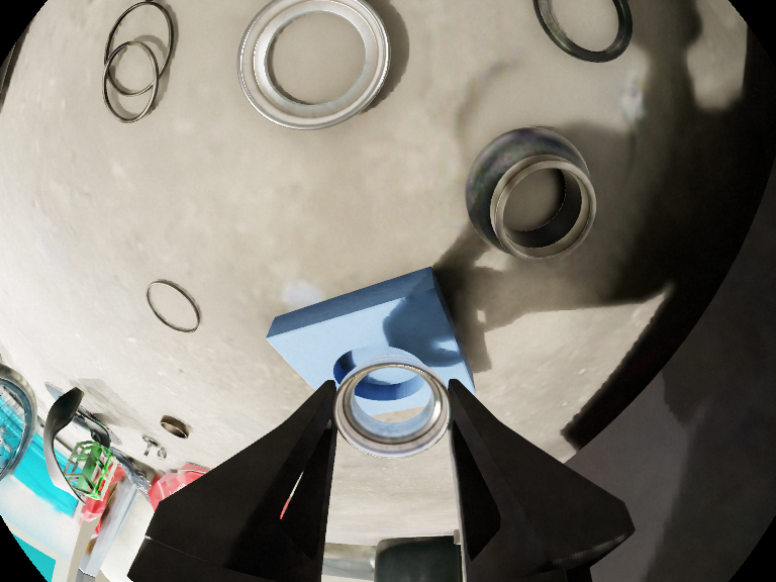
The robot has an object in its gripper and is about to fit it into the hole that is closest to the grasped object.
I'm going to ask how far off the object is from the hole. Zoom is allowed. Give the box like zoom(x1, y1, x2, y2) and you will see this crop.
zoom(260, 230, 540, 510)
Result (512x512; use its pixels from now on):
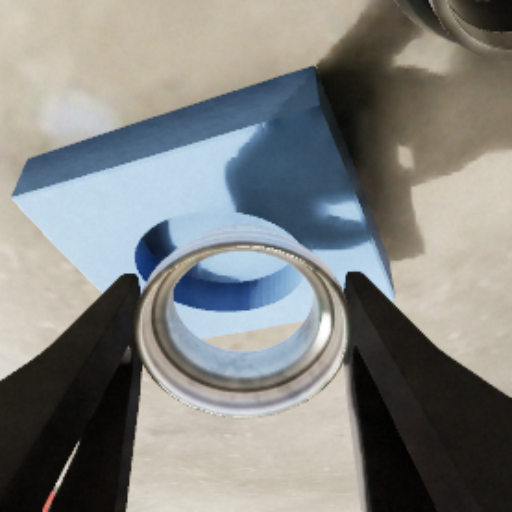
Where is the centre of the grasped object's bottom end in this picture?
[243, 294]
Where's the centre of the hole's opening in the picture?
[220, 267]
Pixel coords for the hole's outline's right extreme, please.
[305, 271]
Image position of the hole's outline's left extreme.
[134, 261]
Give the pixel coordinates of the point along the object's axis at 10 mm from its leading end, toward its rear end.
[242, 319]
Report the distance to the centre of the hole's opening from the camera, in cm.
14.8 cm
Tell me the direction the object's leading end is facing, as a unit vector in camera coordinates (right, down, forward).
[0.02, -0.20, 0.98]
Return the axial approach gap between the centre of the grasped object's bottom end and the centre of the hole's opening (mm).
18.9
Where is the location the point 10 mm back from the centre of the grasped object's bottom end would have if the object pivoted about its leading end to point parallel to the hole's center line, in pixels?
[241, 334]
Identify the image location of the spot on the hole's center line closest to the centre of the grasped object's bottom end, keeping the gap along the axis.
[215, 330]
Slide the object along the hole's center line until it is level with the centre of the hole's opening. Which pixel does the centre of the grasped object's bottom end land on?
[245, 227]
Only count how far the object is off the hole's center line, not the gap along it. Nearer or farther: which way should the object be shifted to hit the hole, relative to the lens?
Farther
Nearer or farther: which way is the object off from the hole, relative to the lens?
Nearer
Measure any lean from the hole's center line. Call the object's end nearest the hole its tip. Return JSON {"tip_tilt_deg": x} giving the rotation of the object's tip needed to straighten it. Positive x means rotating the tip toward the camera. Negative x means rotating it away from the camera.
{"tip_tilt_deg": 27}
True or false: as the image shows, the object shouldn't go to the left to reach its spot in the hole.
False
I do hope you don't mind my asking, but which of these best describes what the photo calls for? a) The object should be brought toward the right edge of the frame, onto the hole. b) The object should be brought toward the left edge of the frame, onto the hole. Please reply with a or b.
b
